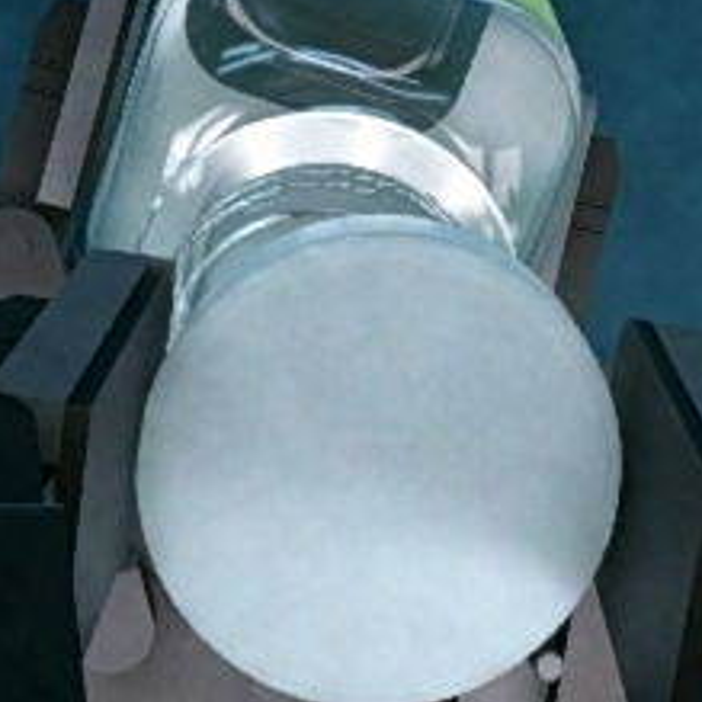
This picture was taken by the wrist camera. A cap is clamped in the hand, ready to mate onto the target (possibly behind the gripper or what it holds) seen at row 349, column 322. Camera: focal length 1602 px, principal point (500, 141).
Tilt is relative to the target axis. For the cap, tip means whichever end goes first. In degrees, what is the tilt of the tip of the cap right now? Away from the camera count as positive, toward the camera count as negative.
+16°

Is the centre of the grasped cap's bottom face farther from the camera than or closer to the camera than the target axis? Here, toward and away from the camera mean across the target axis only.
Closer

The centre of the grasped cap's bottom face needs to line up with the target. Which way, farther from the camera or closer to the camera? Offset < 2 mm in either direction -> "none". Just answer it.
Farther

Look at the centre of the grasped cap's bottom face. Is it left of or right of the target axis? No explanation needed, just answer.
Right

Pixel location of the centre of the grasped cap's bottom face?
(379, 439)

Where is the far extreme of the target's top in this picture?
(317, 484)

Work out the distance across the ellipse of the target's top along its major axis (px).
309 px

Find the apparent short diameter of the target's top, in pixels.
273 px

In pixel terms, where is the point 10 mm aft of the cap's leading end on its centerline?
(381, 469)

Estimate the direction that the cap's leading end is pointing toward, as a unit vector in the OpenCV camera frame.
[-0.09, -0.05, 0.99]

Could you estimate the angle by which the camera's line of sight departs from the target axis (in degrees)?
27°

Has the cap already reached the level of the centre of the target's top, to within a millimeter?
No

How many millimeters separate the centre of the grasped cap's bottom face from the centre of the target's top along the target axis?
31.8 mm

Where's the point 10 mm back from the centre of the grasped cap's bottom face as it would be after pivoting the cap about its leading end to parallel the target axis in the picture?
(379, 502)

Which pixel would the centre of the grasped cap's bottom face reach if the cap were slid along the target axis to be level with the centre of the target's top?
(381, 287)
